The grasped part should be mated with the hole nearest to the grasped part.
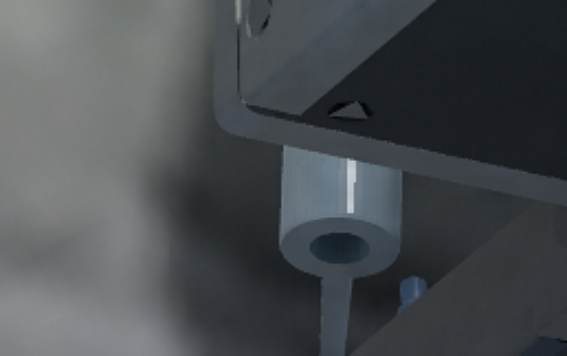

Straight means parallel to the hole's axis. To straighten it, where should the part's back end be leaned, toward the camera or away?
It should be leaned away from the camera.

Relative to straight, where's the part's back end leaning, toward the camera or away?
It's leaning toward the camera.

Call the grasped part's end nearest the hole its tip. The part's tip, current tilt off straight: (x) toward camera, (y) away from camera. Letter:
y

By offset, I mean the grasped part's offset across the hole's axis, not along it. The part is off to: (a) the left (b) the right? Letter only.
b

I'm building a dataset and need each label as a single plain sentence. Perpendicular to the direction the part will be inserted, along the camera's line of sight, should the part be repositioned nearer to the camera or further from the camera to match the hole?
It should be repositioned nearer to the camera.

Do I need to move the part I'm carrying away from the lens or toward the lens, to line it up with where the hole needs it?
I need to move it toward the lens.

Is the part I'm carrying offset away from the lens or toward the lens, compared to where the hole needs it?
It's offset away from the lens.
